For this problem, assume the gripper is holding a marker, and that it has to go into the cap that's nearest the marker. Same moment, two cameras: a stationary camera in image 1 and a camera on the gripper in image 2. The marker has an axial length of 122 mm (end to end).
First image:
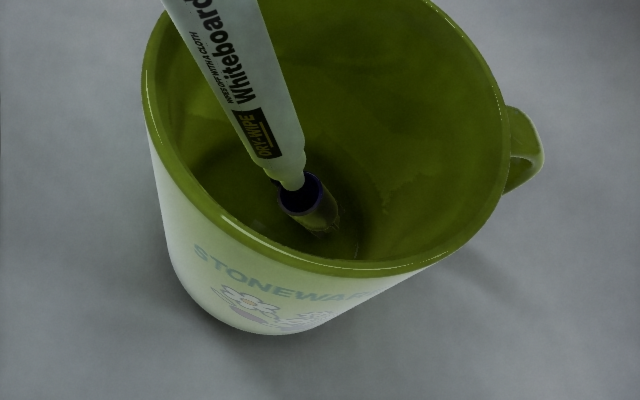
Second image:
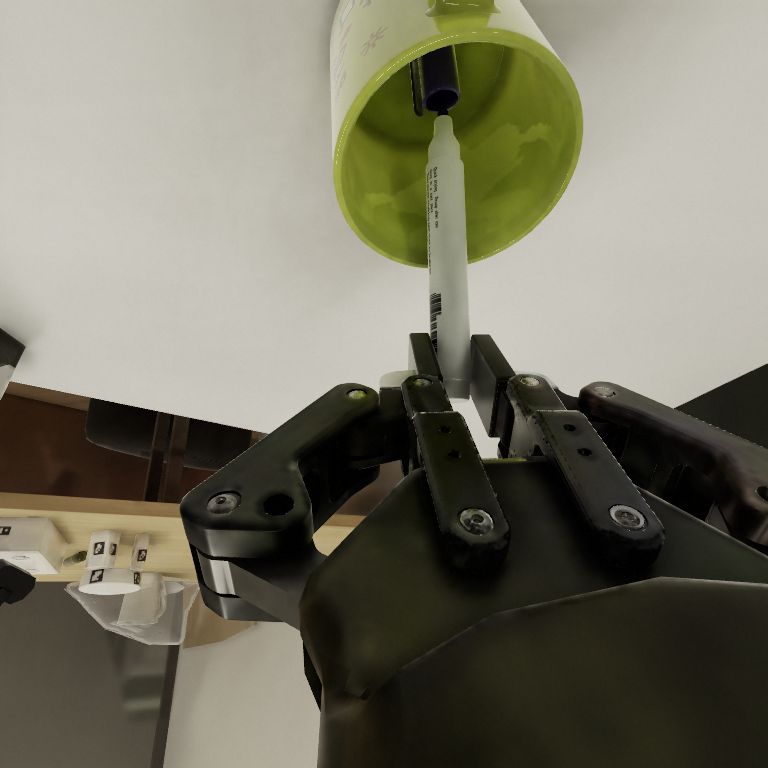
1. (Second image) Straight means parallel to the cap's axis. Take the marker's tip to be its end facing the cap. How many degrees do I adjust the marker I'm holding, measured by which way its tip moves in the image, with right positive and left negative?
-5°
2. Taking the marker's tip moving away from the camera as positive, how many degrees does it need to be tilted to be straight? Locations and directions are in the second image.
-9°
